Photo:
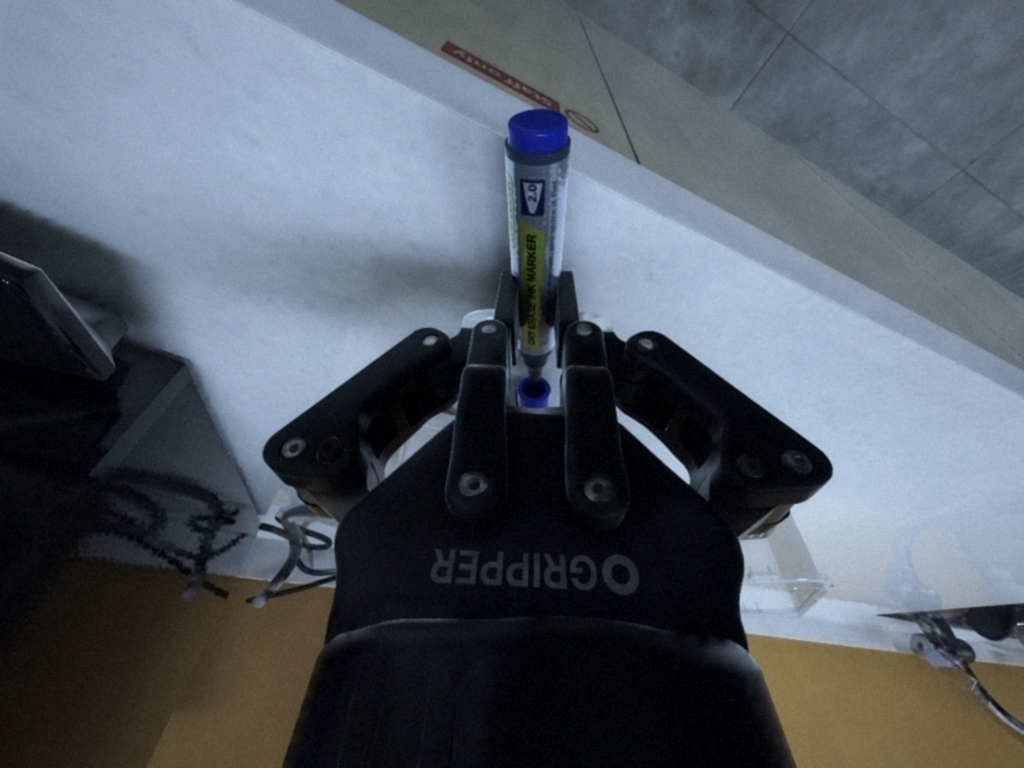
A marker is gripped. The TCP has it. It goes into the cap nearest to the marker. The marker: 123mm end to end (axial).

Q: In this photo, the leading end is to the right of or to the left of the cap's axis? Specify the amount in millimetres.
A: Right, 0.3 mm
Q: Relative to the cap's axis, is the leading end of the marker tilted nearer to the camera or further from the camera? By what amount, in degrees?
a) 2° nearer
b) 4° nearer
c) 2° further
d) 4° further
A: d
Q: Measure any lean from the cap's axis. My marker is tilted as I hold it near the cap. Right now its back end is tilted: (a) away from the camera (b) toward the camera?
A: b
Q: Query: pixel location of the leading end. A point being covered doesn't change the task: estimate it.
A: (534, 382)
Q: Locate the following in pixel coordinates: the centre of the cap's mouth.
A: (534, 388)
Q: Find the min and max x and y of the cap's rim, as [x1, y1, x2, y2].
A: [521, 379, 546, 398]
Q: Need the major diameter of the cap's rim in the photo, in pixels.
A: 25 px
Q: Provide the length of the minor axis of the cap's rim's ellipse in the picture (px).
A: 19 px
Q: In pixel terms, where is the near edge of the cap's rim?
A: (533, 398)
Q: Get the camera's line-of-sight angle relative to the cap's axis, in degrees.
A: 38°
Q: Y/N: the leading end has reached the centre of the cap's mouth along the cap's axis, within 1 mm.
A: No
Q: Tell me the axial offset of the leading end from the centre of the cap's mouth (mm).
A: 3.6 mm
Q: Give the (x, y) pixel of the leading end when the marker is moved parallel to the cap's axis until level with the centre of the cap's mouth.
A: (534, 386)
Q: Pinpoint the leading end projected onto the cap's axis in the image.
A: (534, 384)
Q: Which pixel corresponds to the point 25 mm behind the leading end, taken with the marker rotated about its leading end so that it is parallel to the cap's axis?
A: (535, 350)
